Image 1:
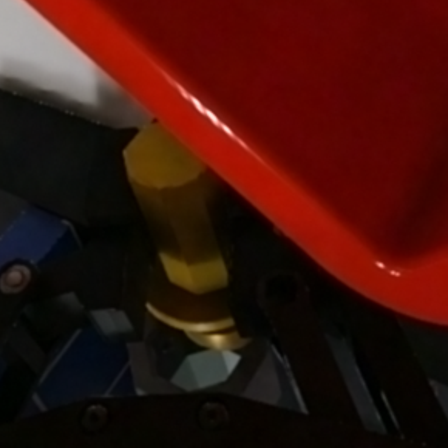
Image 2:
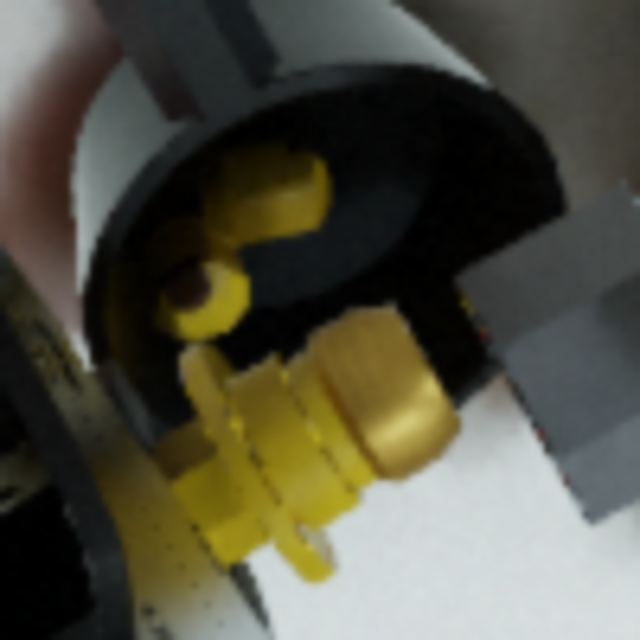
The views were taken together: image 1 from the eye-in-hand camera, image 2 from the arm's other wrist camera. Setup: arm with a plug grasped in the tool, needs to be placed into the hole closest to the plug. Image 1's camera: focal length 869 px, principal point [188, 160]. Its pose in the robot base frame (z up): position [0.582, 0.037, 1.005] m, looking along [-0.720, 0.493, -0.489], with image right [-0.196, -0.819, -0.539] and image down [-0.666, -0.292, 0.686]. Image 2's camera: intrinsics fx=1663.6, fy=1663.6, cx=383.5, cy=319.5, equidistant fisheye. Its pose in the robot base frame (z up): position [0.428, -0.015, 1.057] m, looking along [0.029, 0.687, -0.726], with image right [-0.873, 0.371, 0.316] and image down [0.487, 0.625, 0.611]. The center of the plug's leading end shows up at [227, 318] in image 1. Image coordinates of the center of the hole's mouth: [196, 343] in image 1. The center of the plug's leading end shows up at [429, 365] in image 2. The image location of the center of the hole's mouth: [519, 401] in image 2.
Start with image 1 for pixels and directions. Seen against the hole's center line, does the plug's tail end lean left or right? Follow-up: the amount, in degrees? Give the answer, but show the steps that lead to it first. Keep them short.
Leading end at [227, 318]
50 mm back along its center line: [172, 158]
If it were straight, that would be at [177, 154]
The difference has a component of 5.7 px left
At about 6.15 px/mm, that's 5.7 / 6.15 = 0.9 mm
Its tail end leans asin(0.9 / 50) = 1° that way, so its leading end points right
So: left, 1°

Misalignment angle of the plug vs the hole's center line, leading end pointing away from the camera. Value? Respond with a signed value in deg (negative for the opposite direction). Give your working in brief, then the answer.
Leading end at [227, 318]
50 mm back along its center line: [172, 158]
If it were straight, that would be at [177, 154]
The difference has a component of 2.8 px closer to the camera
At about 4.39 px/mm, that's 2.8 / 4.39 = 0.6 mm
Its tail end leans asin(0.6 / 50) = 1° that way, so its leading end points farther from the camera
So: 1
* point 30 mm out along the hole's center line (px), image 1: [165, 260]
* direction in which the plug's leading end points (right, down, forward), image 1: [0.21, 0.65, 0.73]
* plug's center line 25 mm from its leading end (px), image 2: [223, 484]
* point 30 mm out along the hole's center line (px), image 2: [269, 538]
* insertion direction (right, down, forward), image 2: [0.87, -0.49, -0.03]
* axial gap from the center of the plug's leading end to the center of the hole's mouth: 6.4 mm
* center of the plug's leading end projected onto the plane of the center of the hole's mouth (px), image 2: [483, 335]
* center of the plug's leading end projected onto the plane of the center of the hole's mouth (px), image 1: [232, 335]

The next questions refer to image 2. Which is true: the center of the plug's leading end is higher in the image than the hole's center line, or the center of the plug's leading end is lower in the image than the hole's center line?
higher

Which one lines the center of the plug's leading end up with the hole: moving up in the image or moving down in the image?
down
